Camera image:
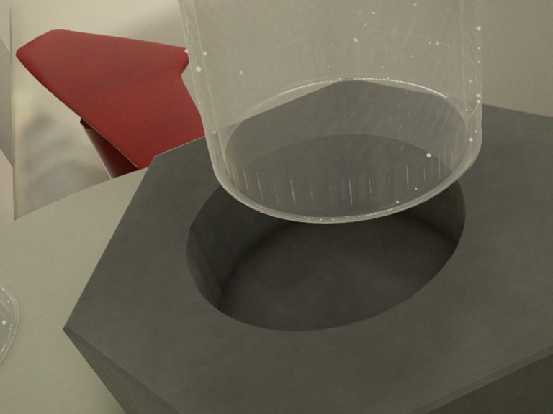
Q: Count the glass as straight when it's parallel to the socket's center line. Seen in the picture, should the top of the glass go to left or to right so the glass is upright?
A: left

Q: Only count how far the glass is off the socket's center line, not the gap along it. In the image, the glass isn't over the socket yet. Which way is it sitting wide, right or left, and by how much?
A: Right, 12.6 mm

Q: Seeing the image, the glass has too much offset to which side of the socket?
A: The right

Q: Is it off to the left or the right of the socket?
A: right

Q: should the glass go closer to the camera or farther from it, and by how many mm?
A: closer to the camera, 20.7 mm

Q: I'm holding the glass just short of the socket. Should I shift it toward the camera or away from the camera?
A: I should shift it toward the camera.

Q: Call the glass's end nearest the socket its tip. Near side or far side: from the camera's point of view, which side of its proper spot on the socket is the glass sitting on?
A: Far side

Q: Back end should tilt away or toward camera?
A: toward

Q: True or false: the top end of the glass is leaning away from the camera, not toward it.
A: True
